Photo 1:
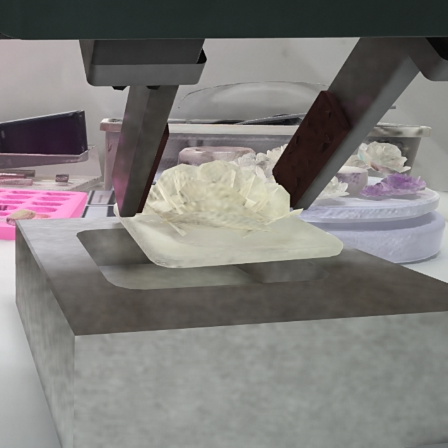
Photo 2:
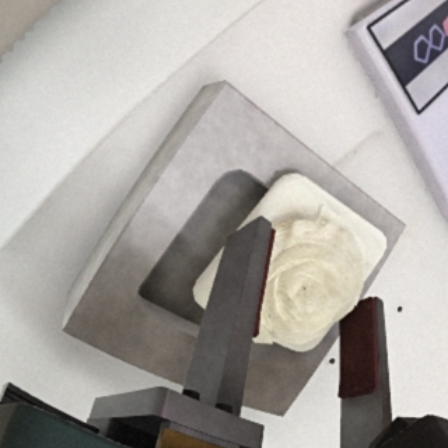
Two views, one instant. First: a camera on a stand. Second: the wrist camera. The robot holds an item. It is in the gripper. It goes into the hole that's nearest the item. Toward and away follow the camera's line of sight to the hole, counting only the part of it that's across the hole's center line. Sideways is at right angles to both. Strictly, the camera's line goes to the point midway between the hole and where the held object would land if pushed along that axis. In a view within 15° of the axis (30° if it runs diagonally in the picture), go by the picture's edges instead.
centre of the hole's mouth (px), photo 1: [183, 250]
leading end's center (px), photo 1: [211, 229]
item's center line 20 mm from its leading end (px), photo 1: [215, 173]
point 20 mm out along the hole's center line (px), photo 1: [186, 190]
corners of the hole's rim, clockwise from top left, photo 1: [64, 229], [227, 224], [344, 278], [116, 290]
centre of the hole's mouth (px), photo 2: [246, 272]
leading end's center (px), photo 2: [295, 267]
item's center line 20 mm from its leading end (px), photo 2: [316, 288]
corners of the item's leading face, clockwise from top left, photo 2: [284, 158], [389, 238], [305, 353], [184, 295]
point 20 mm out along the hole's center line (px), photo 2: [265, 292]
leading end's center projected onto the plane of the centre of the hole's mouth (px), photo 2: [291, 264]
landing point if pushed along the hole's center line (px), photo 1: [210, 239]
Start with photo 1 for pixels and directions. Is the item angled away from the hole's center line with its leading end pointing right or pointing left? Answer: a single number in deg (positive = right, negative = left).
0
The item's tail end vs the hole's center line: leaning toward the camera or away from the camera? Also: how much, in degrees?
toward, 5°
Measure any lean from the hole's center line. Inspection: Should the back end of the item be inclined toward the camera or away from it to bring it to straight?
The back end should be inclined 5° away from the camera.
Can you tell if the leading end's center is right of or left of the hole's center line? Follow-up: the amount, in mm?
right, 8.7 mm
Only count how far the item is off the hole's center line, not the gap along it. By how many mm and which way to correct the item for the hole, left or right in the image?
8.7 mm left
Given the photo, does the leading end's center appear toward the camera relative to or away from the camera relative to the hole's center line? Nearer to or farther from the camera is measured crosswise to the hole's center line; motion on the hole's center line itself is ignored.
away
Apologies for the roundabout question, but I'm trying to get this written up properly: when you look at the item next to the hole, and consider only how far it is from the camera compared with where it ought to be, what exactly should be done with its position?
Move it closer to the camera
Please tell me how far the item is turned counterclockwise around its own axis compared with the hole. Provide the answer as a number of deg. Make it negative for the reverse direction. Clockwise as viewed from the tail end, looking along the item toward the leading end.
-1
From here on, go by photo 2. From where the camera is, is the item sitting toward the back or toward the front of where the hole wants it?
back
